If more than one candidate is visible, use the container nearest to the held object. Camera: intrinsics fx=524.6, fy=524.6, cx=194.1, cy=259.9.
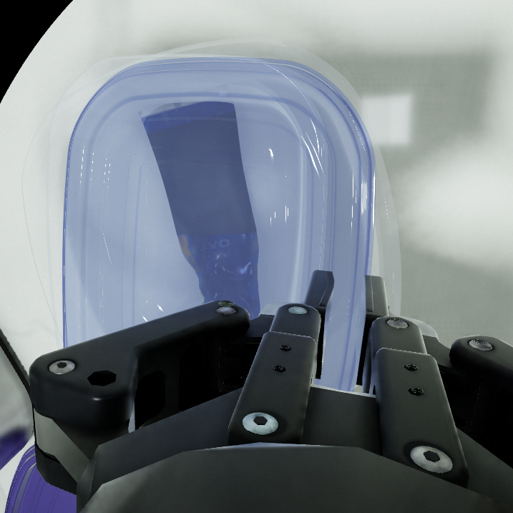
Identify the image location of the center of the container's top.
[171, 258]
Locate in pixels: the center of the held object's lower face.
[199, 282]
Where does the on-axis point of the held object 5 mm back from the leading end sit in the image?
[195, 285]
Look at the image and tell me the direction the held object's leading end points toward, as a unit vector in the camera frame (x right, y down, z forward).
[0.34, -0.17, 0.92]
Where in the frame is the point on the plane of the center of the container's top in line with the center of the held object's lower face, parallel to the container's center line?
[206, 276]
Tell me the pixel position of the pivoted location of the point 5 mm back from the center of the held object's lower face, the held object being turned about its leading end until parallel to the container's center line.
[196, 286]
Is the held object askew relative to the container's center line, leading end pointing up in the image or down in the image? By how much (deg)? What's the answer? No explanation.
Down, 4°
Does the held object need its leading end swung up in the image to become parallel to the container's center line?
Yes
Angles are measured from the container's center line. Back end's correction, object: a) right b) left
a
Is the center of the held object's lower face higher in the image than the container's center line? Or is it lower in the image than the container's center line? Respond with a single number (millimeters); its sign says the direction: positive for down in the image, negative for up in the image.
6
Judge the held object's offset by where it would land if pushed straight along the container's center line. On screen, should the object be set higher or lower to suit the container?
higher
